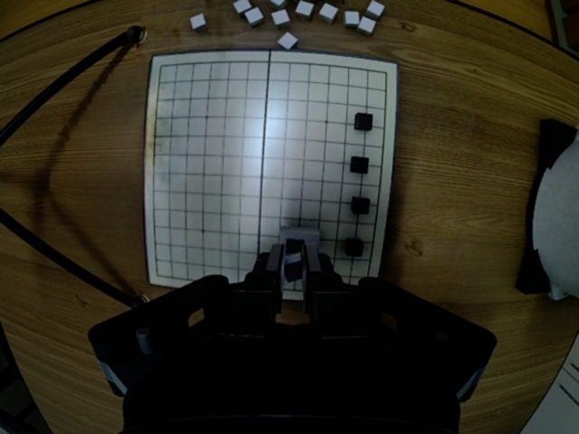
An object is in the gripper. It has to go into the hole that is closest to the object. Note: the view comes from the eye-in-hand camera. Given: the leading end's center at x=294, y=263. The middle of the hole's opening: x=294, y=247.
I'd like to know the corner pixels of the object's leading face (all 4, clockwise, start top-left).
x=281, y=258, x=300, y=252, x=306, y=268, x=288, y=274

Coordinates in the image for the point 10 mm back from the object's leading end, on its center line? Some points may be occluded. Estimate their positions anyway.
x=294, y=271

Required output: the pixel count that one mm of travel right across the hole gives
1.5

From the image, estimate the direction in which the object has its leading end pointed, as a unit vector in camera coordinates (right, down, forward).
[0.01, -0.28, 0.96]

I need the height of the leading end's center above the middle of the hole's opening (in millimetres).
29.1

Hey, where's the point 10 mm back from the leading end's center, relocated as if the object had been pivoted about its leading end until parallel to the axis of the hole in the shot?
x=293, y=269

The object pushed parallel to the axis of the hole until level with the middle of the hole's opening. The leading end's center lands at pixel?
x=294, y=248

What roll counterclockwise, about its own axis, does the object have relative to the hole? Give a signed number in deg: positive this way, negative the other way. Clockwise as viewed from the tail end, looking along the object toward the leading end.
23.2

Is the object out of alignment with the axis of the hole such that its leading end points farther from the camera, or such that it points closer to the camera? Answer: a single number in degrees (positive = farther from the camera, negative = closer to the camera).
-5.0

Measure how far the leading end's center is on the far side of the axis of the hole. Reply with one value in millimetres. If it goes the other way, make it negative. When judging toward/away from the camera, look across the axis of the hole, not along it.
0.3

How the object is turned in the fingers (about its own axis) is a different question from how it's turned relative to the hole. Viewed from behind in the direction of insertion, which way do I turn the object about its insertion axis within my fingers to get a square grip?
Clockwise

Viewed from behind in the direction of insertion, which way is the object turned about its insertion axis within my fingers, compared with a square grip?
Anticlockwise
